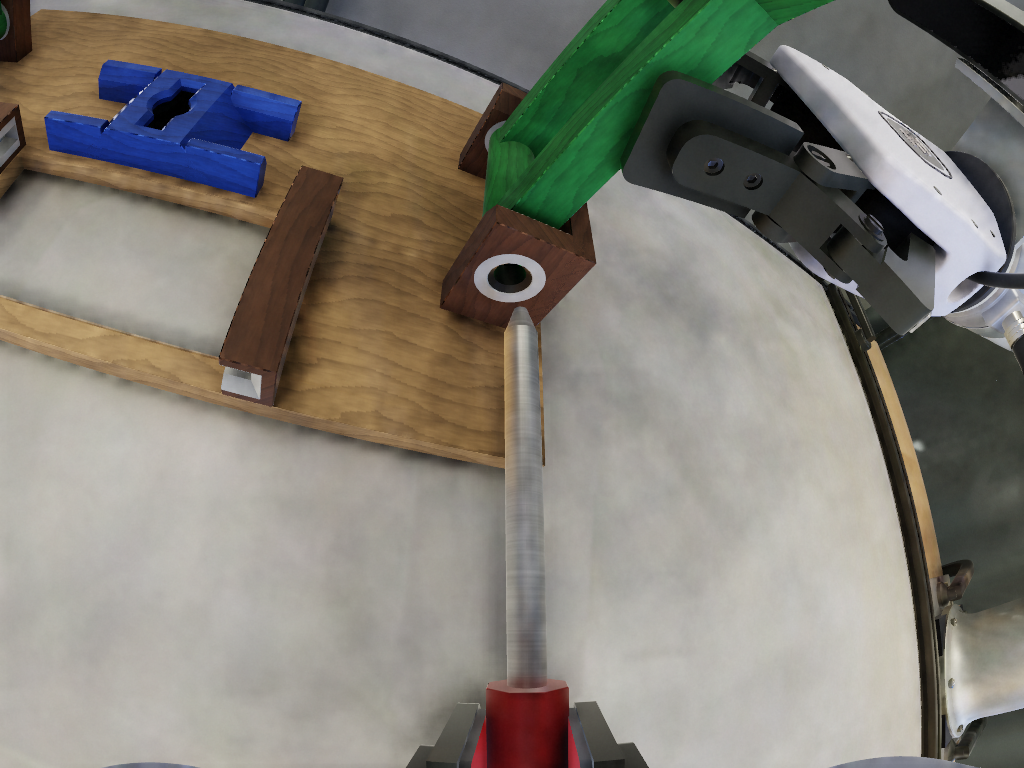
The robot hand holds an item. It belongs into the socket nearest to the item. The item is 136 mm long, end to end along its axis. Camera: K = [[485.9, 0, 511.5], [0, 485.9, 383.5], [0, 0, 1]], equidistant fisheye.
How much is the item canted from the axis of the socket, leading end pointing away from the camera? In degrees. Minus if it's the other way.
-5
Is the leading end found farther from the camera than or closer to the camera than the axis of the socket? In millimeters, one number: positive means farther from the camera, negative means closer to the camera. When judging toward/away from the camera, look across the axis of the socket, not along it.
0.0
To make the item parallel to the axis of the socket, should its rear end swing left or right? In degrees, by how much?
Left, 1°
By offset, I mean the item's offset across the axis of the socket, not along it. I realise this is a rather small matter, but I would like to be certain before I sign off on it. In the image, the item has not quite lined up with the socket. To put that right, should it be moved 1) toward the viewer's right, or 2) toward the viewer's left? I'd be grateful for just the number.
2
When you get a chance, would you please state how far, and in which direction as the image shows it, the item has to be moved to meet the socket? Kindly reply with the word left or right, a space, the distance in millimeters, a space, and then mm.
left 3.0 mm
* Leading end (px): [520, 309]
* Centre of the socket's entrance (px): [509, 278]
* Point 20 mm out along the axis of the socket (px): [509, 334]
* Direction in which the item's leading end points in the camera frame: [-0.01, -0.91, 0.41]
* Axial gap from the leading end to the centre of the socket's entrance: 11.5 mm
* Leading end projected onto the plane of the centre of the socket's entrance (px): [519, 278]
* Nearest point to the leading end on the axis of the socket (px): [509, 309]
